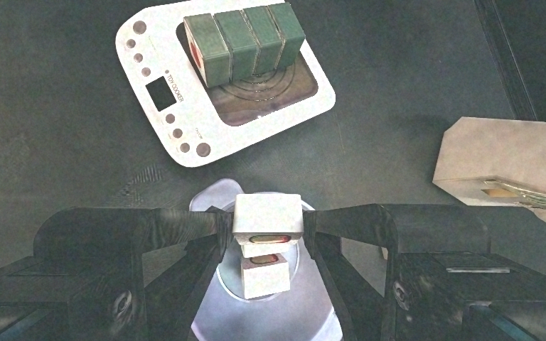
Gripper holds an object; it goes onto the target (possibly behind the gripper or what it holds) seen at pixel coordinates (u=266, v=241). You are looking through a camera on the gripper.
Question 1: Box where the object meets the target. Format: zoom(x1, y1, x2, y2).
zoom(170, 180, 330, 340)
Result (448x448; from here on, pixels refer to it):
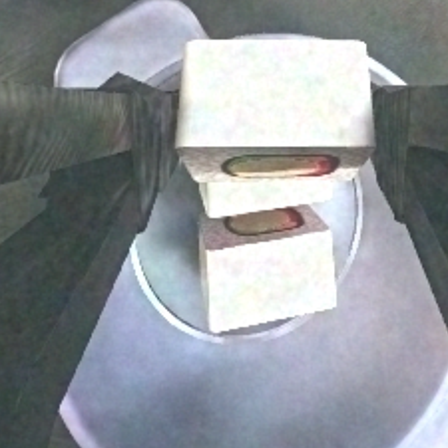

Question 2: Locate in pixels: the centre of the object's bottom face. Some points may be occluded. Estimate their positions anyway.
[273, 189]

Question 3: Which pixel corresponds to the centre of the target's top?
[269, 171]

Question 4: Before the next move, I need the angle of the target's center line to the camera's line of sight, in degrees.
17

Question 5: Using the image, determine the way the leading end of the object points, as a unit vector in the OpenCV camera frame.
[-0.04, 0.52, 0.85]

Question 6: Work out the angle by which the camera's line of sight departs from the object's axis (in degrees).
8

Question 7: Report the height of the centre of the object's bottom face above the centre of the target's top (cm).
1.1

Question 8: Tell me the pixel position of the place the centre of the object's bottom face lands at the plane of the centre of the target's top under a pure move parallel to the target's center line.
[265, 179]

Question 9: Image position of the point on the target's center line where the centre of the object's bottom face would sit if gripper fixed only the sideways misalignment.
[278, 180]

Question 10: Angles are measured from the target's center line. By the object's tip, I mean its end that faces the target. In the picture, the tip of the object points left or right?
right

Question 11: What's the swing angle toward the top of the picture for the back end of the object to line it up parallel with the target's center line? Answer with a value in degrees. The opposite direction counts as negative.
-22

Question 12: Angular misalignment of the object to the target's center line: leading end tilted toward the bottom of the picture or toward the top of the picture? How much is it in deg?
22 degrees down

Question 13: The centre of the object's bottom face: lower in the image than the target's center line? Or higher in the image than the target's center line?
Lower

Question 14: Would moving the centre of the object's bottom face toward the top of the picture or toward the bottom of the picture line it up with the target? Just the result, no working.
Up
